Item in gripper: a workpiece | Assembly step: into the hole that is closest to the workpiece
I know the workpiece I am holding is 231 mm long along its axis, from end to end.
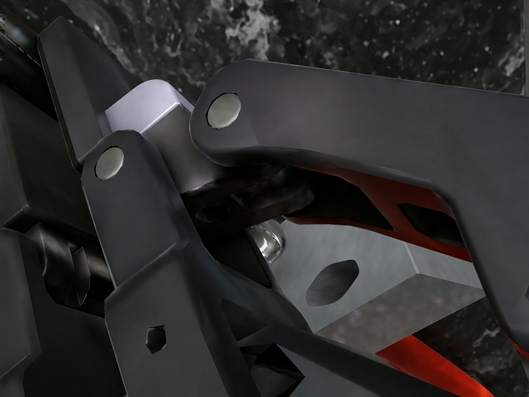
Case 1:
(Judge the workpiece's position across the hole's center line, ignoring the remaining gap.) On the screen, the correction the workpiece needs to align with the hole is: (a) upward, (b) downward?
(b) downward
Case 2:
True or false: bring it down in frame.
True
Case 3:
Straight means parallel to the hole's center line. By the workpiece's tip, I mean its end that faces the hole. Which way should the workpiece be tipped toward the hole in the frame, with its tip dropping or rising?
rising
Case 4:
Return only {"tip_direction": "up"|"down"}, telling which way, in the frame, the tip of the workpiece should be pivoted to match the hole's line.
{"tip_direction": "up"}
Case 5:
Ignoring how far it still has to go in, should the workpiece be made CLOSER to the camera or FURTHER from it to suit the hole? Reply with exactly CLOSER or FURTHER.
CLOSER
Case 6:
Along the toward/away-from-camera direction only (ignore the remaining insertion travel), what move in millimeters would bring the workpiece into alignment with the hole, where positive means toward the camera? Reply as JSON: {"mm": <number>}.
{"mm": 11.3}
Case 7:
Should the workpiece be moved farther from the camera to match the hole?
No
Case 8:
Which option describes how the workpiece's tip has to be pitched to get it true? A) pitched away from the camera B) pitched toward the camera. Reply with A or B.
B
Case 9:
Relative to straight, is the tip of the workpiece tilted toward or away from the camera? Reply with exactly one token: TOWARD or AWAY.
AWAY
